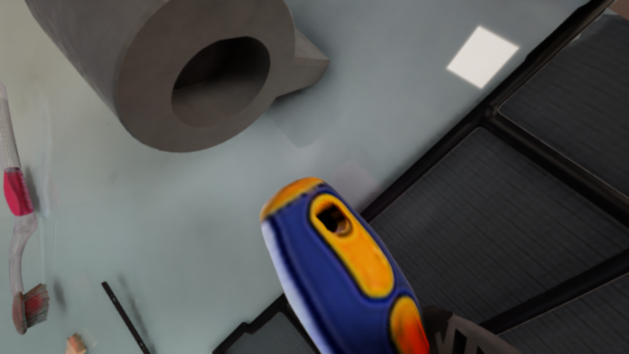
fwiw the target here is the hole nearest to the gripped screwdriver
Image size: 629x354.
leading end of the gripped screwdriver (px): [284, 186]
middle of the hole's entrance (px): [226, 86]
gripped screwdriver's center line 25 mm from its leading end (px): [327, 256]
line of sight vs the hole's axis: 54°
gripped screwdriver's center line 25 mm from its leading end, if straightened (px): [340, 247]
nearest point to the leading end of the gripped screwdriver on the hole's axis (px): [298, 161]
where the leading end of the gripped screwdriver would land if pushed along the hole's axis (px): [225, 122]
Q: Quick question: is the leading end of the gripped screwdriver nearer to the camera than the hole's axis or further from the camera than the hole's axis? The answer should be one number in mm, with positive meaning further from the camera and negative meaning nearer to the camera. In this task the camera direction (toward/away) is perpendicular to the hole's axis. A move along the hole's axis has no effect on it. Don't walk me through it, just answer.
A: +12.7
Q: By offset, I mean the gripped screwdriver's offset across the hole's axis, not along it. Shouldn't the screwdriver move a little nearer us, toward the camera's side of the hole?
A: Yes
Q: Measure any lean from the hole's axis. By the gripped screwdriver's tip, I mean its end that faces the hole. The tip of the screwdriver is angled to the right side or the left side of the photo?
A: It is angled to the right side.
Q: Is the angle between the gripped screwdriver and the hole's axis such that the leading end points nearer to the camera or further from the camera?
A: nearer
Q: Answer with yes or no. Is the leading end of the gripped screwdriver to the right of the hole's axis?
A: no
